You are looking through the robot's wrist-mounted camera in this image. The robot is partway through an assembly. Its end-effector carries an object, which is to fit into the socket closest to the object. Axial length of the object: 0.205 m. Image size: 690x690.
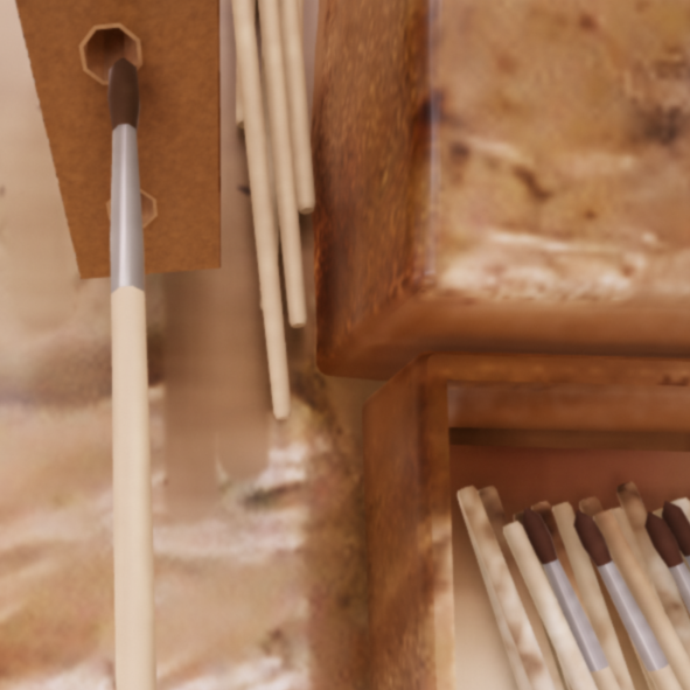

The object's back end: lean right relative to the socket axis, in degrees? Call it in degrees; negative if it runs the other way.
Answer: 0

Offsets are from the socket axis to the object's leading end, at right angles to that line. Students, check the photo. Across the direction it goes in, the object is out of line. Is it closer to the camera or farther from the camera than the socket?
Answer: Closer

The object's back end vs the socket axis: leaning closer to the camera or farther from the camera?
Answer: Farther

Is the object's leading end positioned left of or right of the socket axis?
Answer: Right
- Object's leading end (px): x=123, y=57
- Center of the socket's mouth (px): x=111, y=55
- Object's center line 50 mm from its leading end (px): x=128, y=281
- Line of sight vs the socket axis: 35°
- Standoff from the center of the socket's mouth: 0.001 m
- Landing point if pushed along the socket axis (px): x=123, y=51
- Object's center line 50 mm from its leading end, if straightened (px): x=127, y=264
